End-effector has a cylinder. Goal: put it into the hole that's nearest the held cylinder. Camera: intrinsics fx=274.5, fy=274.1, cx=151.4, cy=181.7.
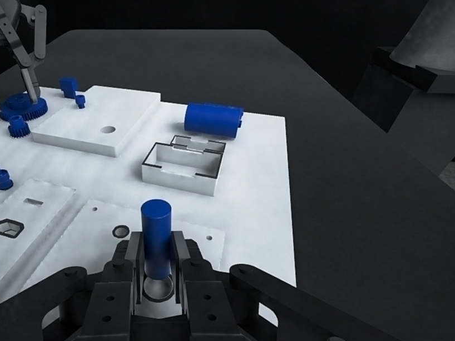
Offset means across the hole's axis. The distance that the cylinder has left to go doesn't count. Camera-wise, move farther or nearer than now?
Nearer
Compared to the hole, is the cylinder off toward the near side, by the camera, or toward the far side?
Toward the far side, 9 mm.
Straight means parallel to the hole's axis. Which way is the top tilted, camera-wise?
Away from the camera.
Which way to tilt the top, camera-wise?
Toward the camera.
